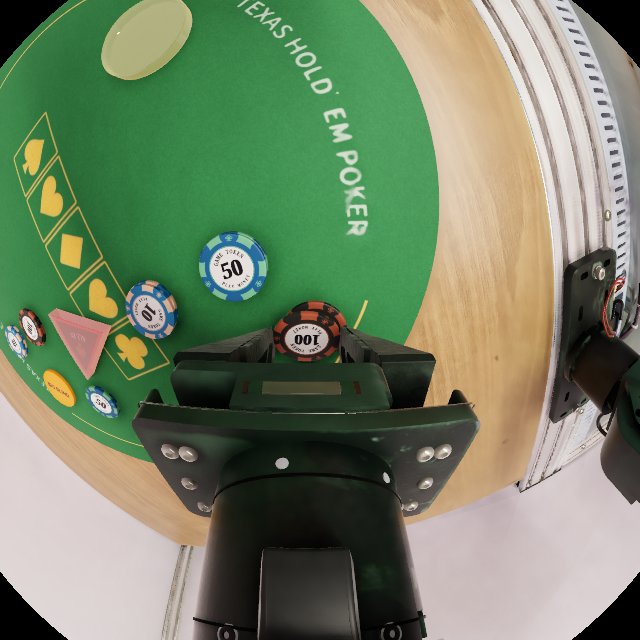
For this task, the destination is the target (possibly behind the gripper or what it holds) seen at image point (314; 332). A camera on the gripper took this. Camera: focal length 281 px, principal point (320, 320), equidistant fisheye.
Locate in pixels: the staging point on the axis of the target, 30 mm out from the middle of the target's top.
(314, 361)
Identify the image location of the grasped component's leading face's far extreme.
(306, 358)
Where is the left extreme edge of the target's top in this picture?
(281, 331)
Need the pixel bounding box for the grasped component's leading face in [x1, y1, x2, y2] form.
[273, 310, 340, 357]
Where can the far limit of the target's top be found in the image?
(313, 358)
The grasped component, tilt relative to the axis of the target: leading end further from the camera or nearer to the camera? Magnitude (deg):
14° nearer
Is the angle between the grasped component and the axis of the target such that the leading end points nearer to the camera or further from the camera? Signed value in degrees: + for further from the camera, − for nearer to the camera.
-14
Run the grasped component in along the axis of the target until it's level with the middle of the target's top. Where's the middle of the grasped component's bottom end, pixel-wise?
(306, 331)
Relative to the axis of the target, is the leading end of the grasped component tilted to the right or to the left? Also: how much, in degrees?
1° left
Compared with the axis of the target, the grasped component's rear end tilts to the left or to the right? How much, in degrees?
1° right
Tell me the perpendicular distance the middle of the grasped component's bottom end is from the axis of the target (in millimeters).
4.7
